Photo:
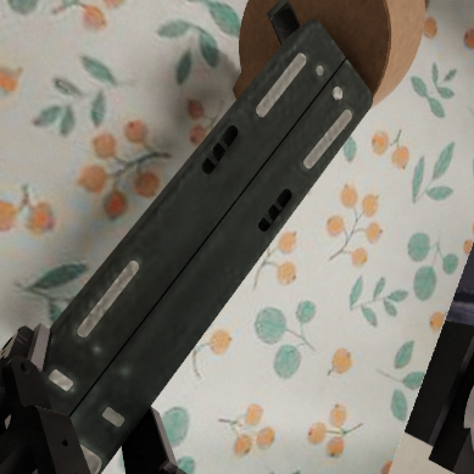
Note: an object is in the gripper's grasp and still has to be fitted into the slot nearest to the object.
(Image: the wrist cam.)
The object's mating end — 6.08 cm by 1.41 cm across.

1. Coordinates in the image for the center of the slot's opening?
[299, 56]
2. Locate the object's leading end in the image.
[335, 64]
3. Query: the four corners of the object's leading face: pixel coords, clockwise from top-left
[296, 33], [316, 17], [374, 95], [351, 105]
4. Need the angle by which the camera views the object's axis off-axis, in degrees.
41
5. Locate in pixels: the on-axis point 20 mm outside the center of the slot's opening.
[276, 69]
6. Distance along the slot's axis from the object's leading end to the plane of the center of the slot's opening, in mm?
10.5 mm
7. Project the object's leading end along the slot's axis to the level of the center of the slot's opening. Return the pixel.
[348, 56]
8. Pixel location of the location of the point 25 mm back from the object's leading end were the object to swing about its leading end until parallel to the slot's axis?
[303, 83]
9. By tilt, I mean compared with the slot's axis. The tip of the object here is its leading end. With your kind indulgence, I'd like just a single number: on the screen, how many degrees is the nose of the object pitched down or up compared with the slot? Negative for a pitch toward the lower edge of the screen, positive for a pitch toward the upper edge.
+18°
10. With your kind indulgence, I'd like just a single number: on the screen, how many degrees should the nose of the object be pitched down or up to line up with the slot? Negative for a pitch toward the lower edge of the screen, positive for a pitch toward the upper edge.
-18°
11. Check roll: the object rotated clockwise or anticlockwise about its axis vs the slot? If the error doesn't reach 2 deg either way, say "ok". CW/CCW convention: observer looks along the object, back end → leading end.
ok
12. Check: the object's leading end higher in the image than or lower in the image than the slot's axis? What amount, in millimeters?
14.9 mm lower
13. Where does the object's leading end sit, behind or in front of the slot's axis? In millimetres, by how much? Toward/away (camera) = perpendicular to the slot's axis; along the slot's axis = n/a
28.7 mm in front
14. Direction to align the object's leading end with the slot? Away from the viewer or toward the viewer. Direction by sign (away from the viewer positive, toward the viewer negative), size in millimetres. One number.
+28.7
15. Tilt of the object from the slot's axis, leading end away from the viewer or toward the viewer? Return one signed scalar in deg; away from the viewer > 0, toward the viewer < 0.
+2
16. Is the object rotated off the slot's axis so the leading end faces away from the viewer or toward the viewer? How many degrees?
2 deg away
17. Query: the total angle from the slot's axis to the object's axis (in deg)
18
